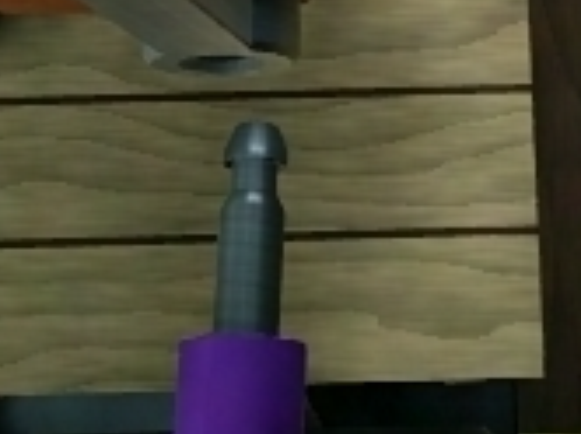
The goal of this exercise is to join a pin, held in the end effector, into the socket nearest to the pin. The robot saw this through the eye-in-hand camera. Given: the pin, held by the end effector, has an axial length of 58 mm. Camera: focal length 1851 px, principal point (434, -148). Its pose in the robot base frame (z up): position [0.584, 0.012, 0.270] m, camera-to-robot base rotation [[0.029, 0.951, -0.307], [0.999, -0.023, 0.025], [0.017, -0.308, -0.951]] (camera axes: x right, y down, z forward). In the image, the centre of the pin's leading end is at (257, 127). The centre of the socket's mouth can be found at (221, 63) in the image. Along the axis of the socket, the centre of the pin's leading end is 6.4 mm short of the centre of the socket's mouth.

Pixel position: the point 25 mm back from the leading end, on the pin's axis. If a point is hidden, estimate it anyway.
(241, 404)
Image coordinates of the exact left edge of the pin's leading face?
(229, 125)
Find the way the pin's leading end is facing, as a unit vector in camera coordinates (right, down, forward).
[0.02, -0.92, 0.40]
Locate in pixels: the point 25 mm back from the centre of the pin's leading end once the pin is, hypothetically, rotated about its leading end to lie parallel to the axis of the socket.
(258, 406)
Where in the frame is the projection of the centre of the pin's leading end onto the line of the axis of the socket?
(221, 130)
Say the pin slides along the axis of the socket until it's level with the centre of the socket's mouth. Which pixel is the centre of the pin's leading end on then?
(257, 59)
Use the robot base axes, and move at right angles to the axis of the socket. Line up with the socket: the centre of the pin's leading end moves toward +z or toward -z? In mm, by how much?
-z, 1.4 mm
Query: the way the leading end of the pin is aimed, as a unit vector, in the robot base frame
[-0.99, 0.05, -0.09]
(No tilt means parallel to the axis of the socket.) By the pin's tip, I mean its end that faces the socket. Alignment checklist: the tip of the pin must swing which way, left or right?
left
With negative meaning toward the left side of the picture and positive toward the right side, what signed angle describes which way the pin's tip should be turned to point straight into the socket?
-3°
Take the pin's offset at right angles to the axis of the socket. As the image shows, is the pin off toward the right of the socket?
Yes
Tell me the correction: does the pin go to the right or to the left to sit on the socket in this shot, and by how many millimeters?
To the left, 3.4 millimeters
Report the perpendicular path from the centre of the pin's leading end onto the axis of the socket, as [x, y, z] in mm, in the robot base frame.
[0.0, -3.5, -1.4]
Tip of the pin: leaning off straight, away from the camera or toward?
Away
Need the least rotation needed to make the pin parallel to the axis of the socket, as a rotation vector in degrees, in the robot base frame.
[0, 6, 3]
